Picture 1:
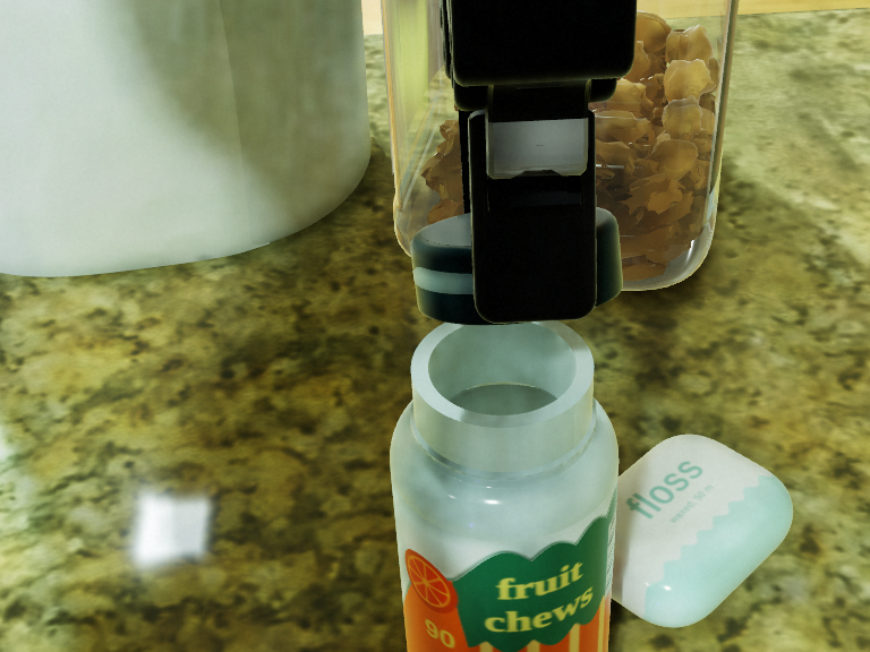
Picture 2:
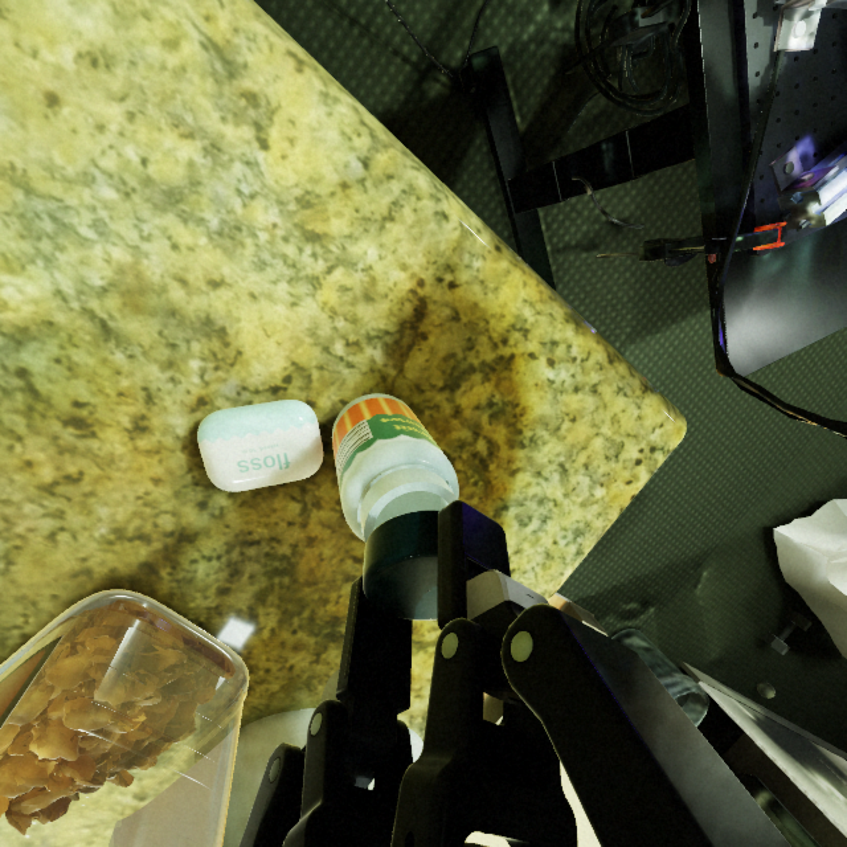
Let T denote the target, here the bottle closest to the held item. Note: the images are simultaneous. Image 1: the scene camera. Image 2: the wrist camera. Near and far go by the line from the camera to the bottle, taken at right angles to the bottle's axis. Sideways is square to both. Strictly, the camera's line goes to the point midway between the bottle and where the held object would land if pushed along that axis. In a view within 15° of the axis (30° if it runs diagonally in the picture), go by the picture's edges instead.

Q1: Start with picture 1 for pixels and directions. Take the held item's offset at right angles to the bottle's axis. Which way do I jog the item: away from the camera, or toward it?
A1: away
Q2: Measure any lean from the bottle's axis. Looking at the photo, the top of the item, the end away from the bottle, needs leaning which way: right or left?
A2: right
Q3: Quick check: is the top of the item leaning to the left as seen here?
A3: Yes.
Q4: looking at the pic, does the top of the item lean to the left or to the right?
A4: left
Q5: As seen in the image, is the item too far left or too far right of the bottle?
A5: Too far right
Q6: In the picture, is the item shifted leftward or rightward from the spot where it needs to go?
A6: It's shifted rightward.
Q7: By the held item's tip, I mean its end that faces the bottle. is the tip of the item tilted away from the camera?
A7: no
